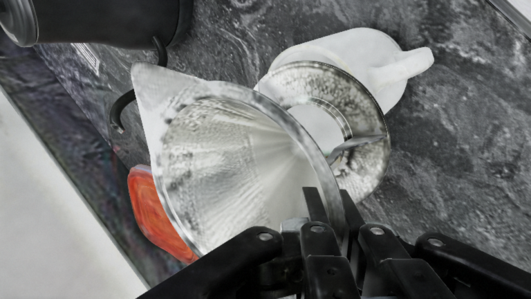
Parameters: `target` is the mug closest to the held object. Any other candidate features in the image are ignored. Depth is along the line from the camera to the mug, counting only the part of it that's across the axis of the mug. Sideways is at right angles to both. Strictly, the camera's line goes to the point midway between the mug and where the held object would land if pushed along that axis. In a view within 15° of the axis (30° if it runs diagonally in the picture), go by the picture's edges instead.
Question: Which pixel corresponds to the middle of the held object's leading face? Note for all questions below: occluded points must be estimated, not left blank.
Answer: [310, 139]

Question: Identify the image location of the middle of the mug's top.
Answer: [309, 104]

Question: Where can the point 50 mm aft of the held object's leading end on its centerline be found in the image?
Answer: [270, 170]

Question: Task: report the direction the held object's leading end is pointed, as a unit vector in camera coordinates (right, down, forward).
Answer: [0.52, -0.35, 0.78]

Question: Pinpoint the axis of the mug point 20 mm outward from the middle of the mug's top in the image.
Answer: [292, 114]

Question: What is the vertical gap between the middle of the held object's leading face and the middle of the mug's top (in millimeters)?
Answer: 24 mm

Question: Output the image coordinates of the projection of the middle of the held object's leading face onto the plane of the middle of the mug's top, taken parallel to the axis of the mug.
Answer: [328, 126]

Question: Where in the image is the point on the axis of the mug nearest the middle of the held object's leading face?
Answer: [289, 116]

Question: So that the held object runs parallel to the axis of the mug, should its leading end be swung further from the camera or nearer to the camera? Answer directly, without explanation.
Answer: Nearer

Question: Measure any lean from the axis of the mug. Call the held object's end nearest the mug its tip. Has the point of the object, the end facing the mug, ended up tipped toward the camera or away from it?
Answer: Away from it

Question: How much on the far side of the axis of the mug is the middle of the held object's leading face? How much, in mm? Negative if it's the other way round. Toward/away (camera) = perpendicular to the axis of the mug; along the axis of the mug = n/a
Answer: -4

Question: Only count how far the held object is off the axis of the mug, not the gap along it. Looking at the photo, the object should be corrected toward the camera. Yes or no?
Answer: No
